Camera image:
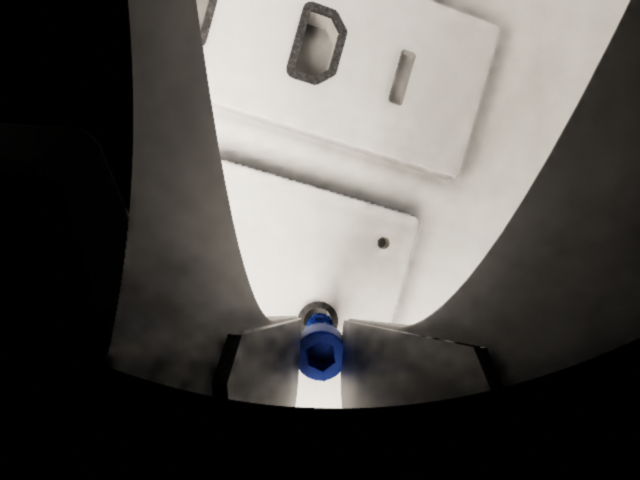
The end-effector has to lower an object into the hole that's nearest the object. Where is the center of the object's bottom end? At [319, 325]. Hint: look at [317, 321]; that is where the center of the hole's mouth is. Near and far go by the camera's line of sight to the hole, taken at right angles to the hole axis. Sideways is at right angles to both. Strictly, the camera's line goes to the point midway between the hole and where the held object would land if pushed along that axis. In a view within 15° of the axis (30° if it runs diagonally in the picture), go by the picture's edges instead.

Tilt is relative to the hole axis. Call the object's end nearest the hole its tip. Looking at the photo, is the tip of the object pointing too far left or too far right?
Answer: It's pointing too far right.
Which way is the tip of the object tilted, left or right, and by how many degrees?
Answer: Right, 8 degrees
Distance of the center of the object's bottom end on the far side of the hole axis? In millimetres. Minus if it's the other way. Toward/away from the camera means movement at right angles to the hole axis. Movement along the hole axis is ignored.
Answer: 0.5
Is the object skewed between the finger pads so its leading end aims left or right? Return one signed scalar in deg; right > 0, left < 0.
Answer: 0
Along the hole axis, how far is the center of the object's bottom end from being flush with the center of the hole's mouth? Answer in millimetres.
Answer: 3.1 mm
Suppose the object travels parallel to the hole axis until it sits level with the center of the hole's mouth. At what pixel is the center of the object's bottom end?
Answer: [318, 323]
